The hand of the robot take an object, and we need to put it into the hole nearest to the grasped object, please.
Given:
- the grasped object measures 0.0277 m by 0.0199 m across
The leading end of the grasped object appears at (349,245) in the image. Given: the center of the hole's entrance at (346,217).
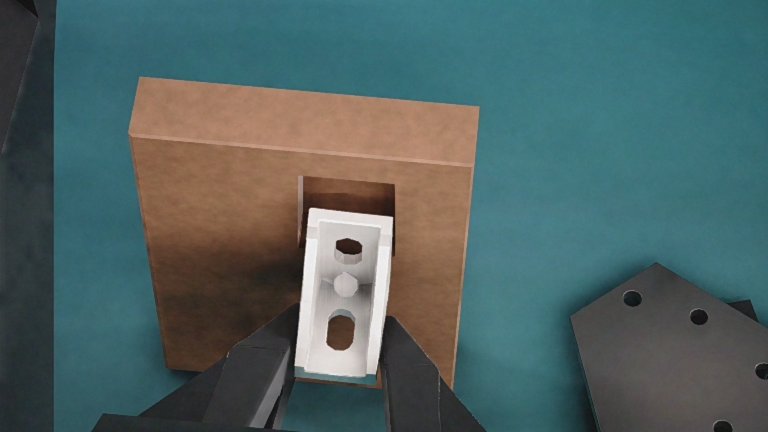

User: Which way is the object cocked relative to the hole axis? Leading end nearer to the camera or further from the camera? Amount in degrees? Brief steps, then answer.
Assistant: If it were straight, the object would be seen about 58° from end-on
It's seen about 57° from end-on
Its back end leans 58 - 57 = 1° nearer to the camera, so its leading end points further from the camera
Final answer: 1° further
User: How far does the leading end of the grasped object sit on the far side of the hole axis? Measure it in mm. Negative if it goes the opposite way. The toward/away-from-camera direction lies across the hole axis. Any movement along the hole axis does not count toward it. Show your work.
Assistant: Leading end at (349,245), hole at (346,217)
Gap along the axis ≈ 6.0 mm
Pushed straight in, it lands at (351,223)
Its miss has a component of 6.0 px further from the camera
Scale that way ≈ 2.33 px/mm
Offset = 6.0 / 2.33 = 2.6 mm
Final answer: +2.6
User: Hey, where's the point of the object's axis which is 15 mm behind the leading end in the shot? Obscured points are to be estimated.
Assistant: (342,301)
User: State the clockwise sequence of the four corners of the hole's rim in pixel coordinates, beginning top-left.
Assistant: (295,175), (397,184), (394,256), (298,247)
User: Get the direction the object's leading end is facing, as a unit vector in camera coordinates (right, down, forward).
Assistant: [0.10, -0.83, 0.56]
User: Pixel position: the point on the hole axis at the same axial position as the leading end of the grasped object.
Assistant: (343,239)
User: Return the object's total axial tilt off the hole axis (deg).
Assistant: 1
